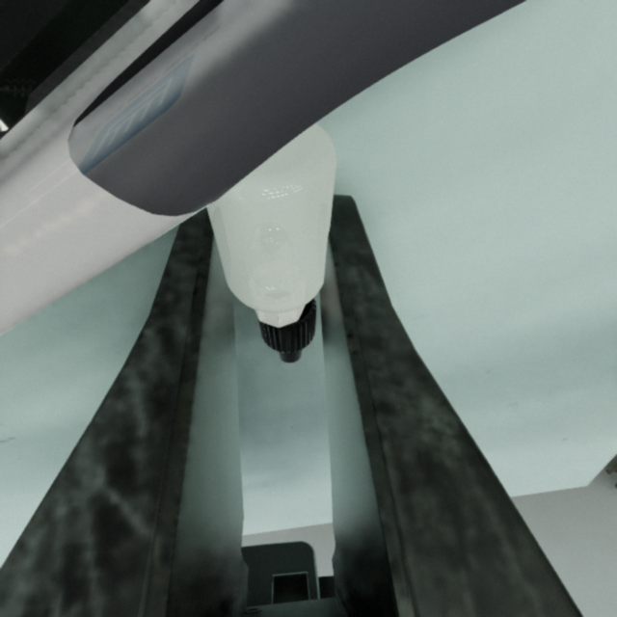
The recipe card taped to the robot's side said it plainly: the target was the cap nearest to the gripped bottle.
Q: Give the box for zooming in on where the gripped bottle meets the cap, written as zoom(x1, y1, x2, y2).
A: zoom(180, 70, 550, 440)
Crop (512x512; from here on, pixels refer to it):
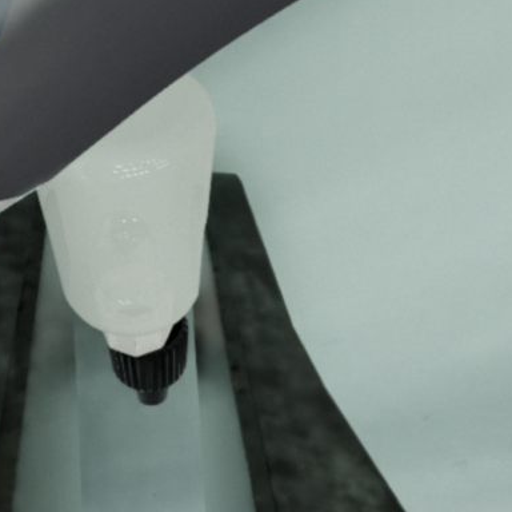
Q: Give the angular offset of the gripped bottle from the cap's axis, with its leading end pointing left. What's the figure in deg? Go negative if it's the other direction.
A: 0.6
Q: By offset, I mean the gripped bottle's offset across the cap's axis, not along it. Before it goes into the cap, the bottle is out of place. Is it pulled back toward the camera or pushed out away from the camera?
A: Pulled back
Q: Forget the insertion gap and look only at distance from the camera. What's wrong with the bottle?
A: Too close to the camera.
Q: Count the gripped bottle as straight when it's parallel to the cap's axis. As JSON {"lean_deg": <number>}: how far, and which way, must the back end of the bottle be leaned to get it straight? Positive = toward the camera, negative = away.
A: {"lean_deg": -8.9}
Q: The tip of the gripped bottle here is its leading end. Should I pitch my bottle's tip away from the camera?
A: No.
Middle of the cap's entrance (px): x=146, y=323
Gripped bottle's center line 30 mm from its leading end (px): x=124, y=186
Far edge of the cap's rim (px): x=143, y=298
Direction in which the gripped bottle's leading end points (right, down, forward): [-0.02, 0.55, 0.83]
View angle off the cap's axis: 43.3°
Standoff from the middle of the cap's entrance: 8 mm
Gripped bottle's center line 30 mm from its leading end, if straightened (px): x=120, y=164
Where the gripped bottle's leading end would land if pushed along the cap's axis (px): x=140, y=357
